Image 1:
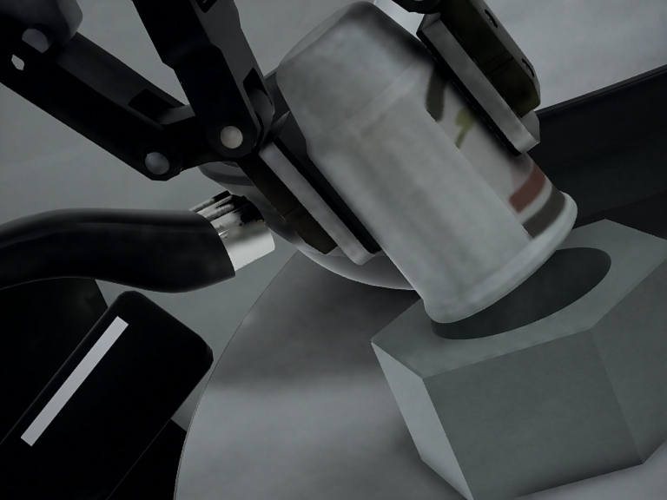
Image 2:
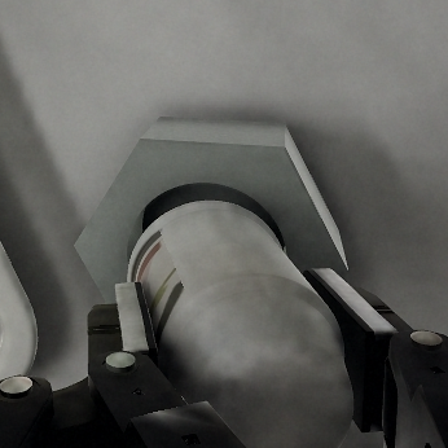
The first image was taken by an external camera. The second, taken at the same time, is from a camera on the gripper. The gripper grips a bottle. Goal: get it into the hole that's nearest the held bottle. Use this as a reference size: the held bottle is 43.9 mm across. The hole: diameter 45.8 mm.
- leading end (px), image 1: (505, 263)
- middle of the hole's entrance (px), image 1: (519, 292)
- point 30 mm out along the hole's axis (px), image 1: (474, 179)
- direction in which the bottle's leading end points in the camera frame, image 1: [0.63, 0.74, 0.22]
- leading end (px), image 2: (205, 275)
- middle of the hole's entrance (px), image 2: (204, 259)
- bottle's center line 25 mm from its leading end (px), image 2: (224, 312)
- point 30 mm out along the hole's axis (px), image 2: (192, 304)
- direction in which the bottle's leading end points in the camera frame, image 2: [-0.04, -0.24, 0.97]
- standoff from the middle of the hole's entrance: 8 mm
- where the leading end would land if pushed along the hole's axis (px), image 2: (208, 265)
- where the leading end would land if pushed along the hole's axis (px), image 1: (516, 290)

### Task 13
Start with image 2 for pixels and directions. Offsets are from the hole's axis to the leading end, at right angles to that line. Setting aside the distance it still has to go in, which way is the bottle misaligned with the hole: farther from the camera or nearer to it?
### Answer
Farther

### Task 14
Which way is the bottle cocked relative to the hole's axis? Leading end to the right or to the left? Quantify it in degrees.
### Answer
15° left

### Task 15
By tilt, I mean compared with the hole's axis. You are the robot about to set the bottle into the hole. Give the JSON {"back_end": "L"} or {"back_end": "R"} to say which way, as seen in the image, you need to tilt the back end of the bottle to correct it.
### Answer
{"back_end": "L"}

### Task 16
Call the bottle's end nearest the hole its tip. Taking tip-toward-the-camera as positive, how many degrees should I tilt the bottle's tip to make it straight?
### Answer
6 degrees

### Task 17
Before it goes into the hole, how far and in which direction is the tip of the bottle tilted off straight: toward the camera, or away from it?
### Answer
6° away from the camera

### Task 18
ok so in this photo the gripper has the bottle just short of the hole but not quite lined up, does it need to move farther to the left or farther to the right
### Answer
farther to the left

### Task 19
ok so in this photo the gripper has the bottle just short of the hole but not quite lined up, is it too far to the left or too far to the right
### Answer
too far to the right
